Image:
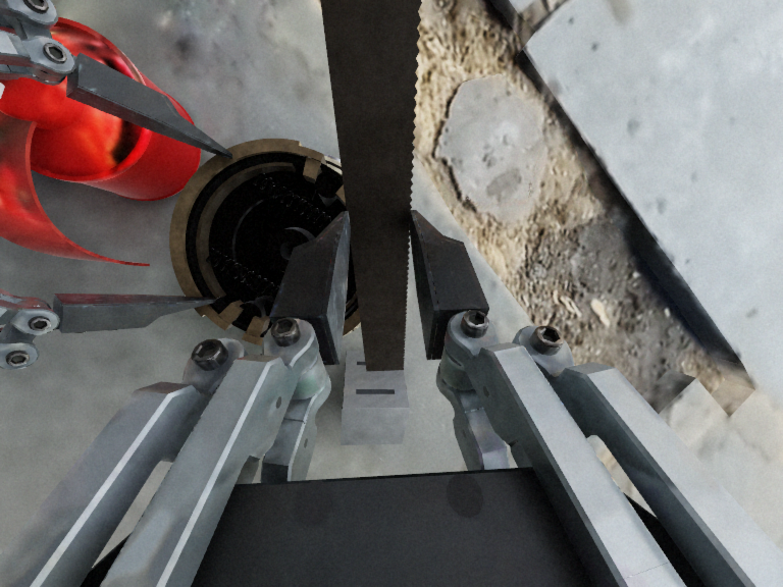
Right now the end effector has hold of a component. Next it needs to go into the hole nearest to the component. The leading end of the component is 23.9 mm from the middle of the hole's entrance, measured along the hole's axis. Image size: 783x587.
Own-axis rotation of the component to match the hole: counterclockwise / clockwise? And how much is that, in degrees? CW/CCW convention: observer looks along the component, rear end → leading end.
Counterclockwise, 2°

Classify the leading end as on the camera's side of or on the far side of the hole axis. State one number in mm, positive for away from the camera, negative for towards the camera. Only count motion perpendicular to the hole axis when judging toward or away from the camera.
-0.8

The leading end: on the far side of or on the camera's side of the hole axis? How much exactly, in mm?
Camera's side, 0.8 mm

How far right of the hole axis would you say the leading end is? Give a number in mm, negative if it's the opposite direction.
4.6

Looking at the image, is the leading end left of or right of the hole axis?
Right

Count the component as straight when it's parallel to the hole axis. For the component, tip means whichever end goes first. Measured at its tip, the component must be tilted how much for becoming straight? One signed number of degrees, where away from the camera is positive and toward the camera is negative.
-13°

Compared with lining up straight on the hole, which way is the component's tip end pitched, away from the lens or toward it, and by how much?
Away from the lens, 13°
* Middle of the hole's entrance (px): [375, 391]
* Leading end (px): [385, 369]
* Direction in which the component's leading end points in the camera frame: [0.00, 0.73, 0.69]
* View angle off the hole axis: 40°
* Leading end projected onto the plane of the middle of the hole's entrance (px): [381, 393]
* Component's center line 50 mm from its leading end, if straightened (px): [394, 308]
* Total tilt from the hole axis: 14°
